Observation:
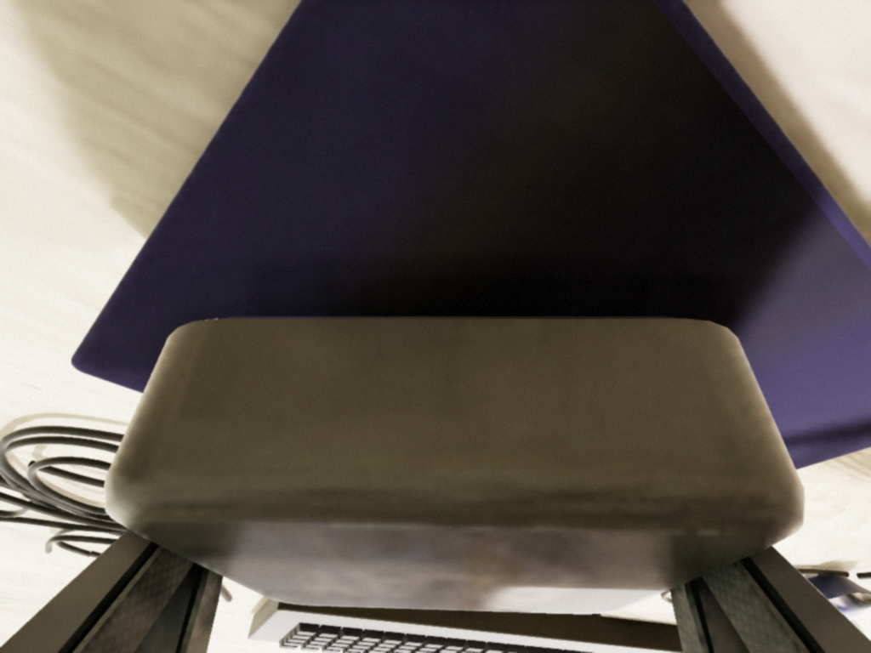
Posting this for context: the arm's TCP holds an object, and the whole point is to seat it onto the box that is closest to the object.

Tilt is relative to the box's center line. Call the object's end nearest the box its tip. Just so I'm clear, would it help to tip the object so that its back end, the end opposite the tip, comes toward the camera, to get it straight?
Yes
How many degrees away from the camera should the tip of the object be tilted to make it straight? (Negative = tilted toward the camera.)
6°
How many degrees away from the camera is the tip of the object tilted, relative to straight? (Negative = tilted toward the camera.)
-6°
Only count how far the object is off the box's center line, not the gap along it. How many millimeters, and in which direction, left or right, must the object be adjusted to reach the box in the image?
17.4 mm, right
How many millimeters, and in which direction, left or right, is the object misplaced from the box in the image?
17.4 mm, left
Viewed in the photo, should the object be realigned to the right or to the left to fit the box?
Right
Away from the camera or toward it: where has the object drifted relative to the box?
Toward it
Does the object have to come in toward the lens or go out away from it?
out
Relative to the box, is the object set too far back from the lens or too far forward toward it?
Too far forward toward the lens, 3.1 mm.
